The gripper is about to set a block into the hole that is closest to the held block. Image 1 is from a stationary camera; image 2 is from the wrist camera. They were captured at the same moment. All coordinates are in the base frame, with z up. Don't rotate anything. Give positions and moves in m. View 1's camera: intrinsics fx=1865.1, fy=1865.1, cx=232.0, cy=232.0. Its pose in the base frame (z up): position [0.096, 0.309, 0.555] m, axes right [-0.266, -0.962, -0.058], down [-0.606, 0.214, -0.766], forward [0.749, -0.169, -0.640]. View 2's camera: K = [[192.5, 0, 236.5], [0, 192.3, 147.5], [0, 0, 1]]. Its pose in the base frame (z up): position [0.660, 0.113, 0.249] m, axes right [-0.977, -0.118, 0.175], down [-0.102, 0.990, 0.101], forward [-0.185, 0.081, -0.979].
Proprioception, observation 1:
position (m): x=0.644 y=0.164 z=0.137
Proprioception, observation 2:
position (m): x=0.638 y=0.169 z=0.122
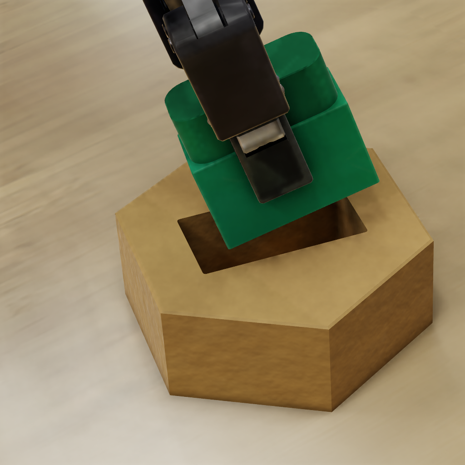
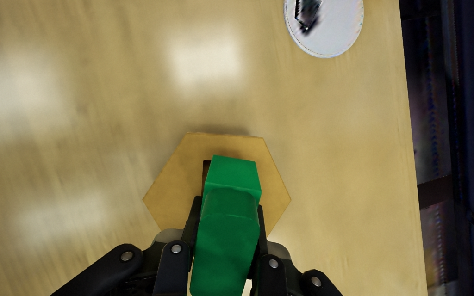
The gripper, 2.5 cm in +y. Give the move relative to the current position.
x=0.000 y=0.025 z=0.000

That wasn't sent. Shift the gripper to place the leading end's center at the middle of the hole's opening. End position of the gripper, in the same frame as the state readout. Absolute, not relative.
x=0.640 y=0.179 z=0.108

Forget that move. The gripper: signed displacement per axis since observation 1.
x=-0.006 y=0.005 z=-0.015
